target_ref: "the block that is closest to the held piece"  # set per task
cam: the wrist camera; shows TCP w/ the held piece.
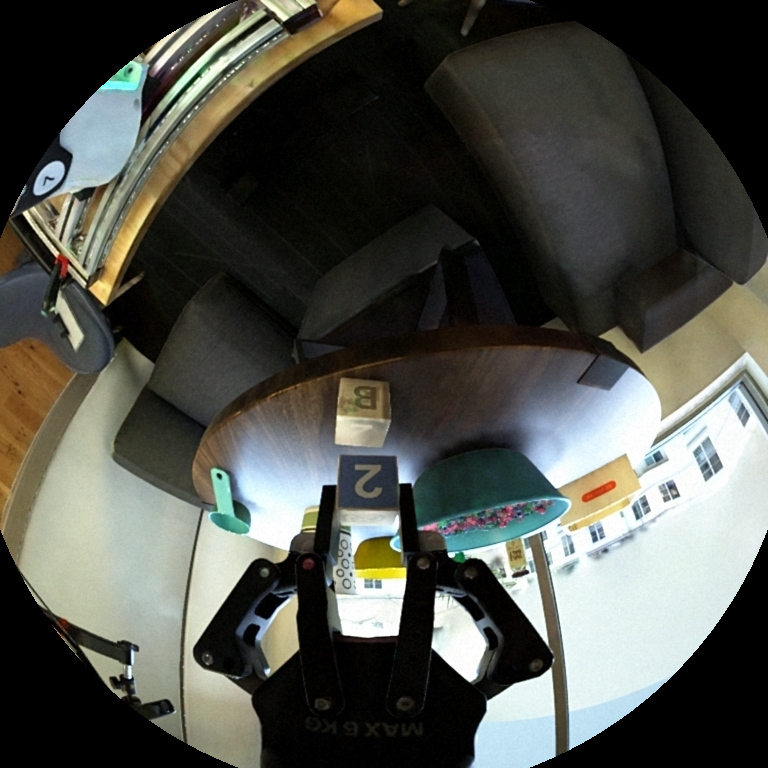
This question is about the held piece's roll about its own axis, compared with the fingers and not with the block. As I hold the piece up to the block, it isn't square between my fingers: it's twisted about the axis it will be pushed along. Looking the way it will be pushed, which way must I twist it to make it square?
Counterclockwise
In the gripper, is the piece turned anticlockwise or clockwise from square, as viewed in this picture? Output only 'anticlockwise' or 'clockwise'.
clockwise
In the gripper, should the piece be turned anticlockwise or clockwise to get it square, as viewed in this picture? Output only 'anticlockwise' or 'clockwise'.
anticlockwise
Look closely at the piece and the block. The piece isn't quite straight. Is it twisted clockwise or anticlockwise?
anticlockwise
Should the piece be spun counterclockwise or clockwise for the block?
Clockwise
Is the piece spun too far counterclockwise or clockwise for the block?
Counterclockwise
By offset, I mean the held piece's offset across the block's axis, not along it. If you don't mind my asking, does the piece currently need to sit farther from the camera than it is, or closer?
closer
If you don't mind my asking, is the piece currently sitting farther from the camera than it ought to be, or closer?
farther
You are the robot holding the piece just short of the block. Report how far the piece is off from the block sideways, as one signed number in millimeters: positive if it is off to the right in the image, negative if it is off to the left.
+3 mm
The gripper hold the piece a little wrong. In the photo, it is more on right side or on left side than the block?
Right side
